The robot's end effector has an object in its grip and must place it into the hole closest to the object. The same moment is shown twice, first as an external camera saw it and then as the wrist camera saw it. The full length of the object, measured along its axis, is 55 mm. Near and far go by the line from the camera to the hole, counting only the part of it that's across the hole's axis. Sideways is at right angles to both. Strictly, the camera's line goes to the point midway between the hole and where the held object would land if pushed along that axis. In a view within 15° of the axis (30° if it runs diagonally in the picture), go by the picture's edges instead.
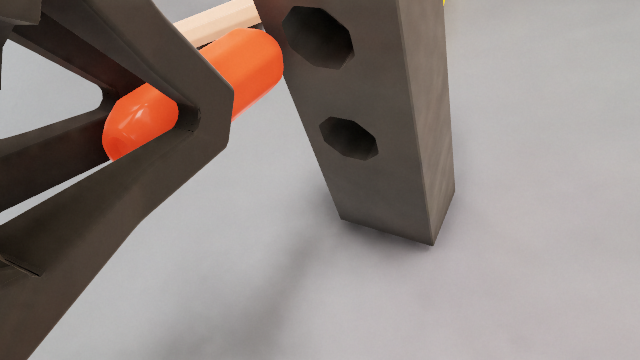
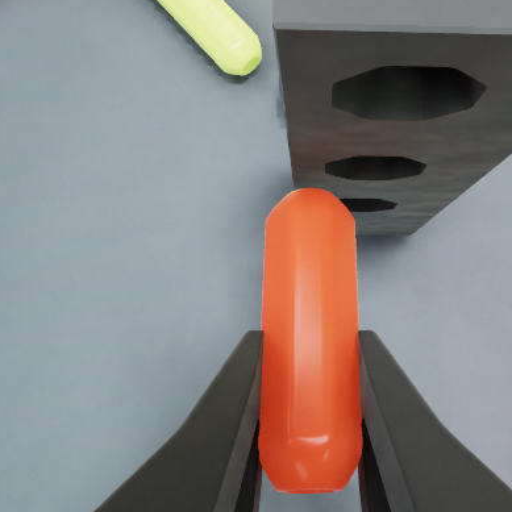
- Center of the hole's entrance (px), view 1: [317, 39]
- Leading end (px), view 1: [265, 51]
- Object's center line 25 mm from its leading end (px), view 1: [210, 91]
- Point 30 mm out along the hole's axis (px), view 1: [265, 119]
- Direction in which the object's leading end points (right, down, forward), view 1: [0.48, -0.56, 0.68]
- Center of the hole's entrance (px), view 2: [374, 169]
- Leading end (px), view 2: [310, 200]
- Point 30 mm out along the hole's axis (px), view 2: [375, 314]
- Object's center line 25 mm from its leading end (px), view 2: [310, 316]
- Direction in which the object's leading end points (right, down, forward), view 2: [-0.02, -0.87, 0.50]
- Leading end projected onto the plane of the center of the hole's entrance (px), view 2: [310, 168]
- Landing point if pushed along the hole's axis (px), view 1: [277, 35]
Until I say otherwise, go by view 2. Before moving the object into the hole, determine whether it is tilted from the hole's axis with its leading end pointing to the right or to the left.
Left
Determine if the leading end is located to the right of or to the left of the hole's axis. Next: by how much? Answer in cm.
1.34 cm left
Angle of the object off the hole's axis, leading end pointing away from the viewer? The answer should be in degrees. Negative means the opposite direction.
19
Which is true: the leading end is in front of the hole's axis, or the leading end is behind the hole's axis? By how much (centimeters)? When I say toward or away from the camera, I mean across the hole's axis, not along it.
0.03 cm in front
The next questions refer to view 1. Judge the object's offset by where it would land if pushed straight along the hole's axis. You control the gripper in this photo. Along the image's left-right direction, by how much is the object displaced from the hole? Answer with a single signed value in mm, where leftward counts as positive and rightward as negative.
+9.7 mm
